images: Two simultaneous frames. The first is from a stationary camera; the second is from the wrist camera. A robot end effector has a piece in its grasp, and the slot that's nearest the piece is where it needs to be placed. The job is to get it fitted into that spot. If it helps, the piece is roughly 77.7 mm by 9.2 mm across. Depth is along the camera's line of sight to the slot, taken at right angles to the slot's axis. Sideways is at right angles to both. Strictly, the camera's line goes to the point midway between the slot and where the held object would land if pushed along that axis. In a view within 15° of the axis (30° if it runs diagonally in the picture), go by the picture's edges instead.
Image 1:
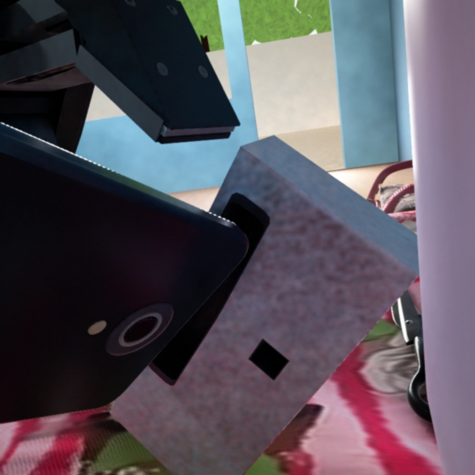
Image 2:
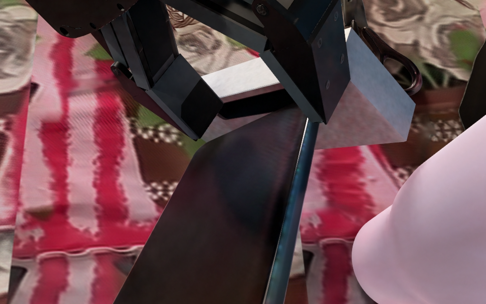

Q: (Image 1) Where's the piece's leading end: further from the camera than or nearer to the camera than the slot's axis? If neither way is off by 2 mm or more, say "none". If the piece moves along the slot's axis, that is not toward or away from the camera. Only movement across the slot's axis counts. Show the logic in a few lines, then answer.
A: Image 1: leading end at (175, 320), slot at (200, 302)
Image 2: leading end at (256, 125), slot at (265, 103)
Let g be the gap along the axis, d the offset away from image 1's camera, and s the offset downward in image 1
s ≈ -0.2 mm
In image 1 it looks 10.0 mm out along the axis: 0.69 g + 0.72 d = 10.0
In image 2 it looks 0.1 mm across the axis (right is positive): -0.8 d + 0.59 s = 0.1
Solving: g = 14.8 mm, d = -0.3 mm
Answer: none
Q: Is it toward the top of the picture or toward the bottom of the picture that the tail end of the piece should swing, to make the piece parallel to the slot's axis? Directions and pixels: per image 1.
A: Down
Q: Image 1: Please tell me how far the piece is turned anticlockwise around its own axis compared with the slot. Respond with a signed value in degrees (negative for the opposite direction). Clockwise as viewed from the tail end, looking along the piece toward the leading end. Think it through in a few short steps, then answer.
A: Across its leading end, its midline runs from (114, 390) to (243, 244)
Matched to the slot, that would run from (116, 393) to (240, 241)
So it's rolled about 3° clockwise
Answer: -3
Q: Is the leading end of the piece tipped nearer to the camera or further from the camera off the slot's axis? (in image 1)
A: Further
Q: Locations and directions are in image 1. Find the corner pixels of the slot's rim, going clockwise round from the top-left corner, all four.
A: (231, 198), (269, 227), (175, 384), (148, 359)
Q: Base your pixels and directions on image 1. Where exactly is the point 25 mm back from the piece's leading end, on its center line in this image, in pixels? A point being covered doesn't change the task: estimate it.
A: (123, 316)
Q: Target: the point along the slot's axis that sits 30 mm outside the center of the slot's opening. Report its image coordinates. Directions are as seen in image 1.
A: (145, 344)
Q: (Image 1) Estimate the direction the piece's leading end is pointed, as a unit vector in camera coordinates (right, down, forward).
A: [0.49, 0.19, 0.85]
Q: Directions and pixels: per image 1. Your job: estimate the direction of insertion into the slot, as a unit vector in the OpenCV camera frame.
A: [0.50, -0.32, 0.81]
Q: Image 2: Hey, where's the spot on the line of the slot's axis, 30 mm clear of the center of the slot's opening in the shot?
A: (246, 150)
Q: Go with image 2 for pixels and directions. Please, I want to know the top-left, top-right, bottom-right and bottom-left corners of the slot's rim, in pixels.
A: (210, 106), (316, 81), (334, 99), (227, 120)
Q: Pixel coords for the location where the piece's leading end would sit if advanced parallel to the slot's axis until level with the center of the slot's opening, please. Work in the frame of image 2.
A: (265, 103)
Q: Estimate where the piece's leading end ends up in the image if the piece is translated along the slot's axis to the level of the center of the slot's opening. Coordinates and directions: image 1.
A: (200, 301)
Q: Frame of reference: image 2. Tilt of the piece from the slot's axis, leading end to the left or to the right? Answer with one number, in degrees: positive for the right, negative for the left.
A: 0
